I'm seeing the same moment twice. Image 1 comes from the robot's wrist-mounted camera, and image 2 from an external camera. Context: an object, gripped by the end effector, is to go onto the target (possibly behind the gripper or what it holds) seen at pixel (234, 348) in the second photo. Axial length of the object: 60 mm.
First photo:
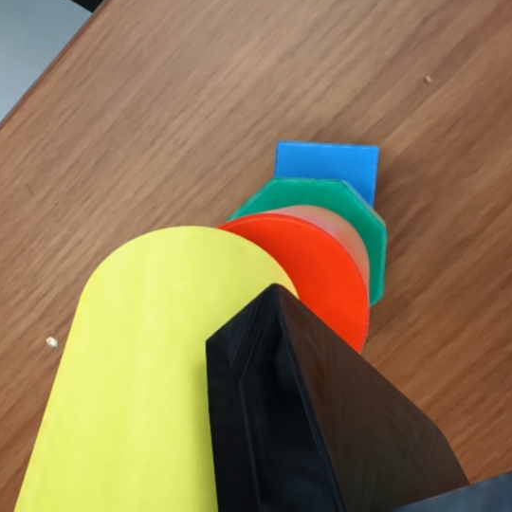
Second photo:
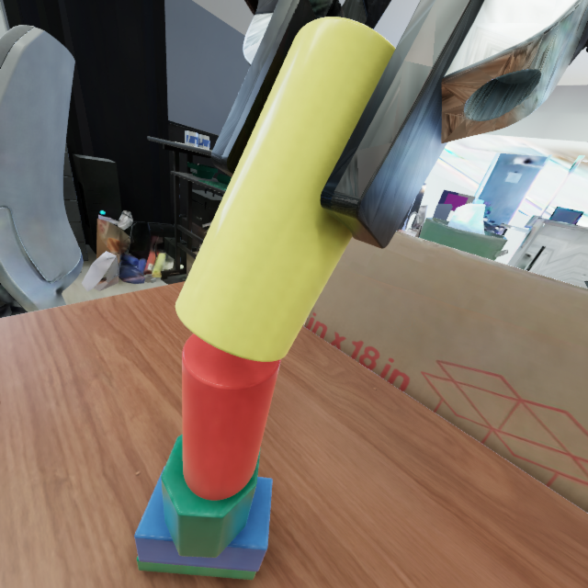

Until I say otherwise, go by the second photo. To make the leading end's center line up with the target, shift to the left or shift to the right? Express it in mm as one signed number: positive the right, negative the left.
+1
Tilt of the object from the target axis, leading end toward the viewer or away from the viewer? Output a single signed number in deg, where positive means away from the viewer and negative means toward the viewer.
-13
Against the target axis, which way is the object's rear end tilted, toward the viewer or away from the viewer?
Away
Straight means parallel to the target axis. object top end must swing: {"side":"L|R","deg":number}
{"side":"L","deg":19}
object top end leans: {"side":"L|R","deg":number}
{"side":"R","deg":19}
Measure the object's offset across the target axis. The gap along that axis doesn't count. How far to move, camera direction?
8 mm away from the camera.
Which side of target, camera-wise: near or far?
Near.
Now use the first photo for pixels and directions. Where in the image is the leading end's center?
(189, 328)
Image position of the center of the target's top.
(266, 312)
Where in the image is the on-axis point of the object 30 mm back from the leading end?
(192, 488)
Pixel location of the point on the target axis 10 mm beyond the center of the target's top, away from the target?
(256, 324)
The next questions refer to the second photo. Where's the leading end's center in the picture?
(234, 326)
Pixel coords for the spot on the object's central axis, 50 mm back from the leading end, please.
(333, 136)
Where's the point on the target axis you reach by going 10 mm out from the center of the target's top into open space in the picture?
(237, 321)
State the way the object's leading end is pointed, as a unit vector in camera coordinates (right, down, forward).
[-0.48, 0.87, 0.15]
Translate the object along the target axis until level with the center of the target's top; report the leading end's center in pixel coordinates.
(230, 367)
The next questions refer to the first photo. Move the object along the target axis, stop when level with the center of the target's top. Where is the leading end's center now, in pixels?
(212, 310)
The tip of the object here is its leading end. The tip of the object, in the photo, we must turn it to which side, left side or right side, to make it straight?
right
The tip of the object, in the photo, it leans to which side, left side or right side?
left
